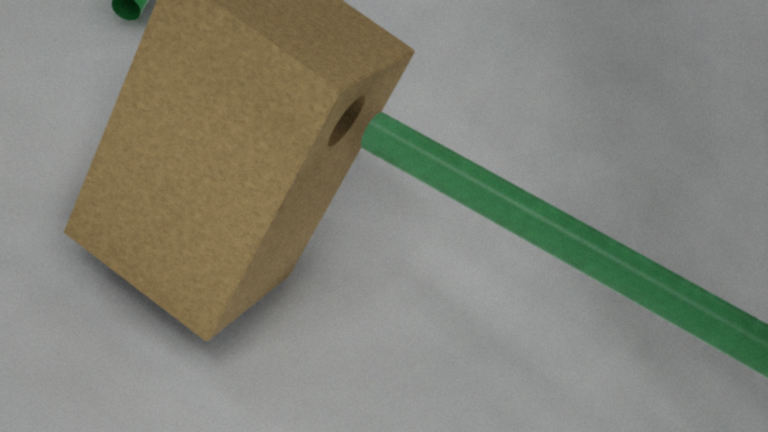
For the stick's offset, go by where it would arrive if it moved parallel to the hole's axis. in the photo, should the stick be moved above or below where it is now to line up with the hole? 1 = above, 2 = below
2
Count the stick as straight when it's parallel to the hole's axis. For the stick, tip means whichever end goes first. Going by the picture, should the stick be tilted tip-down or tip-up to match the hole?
tip-up
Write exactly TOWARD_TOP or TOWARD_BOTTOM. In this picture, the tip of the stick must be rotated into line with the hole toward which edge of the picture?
TOWARD_TOP
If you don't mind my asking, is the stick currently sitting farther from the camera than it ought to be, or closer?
closer
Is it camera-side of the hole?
Yes.
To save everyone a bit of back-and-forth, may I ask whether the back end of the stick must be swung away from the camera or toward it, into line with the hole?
Away
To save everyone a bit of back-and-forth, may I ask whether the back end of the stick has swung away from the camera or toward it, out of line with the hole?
Toward
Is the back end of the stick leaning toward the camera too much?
Yes
